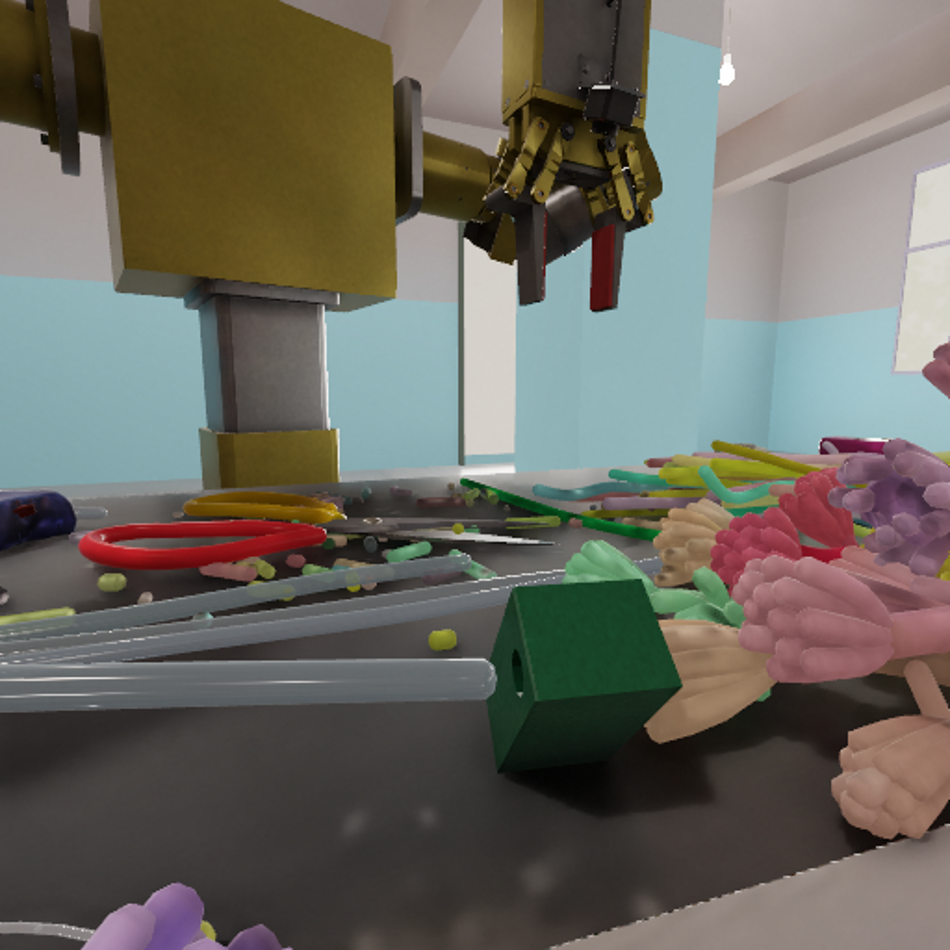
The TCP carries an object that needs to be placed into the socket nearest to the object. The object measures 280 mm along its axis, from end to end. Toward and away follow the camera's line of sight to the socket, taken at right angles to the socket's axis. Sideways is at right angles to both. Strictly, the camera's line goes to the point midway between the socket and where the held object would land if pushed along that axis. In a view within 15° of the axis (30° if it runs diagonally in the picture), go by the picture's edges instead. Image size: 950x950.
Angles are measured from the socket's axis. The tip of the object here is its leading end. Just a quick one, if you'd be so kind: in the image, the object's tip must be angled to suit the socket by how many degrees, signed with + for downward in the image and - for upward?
-4°

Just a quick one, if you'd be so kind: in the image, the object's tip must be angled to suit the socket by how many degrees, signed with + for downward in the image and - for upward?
-4°

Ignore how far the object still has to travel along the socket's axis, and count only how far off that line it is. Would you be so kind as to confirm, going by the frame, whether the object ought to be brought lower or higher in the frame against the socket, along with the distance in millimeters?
Higher, 0.7 mm
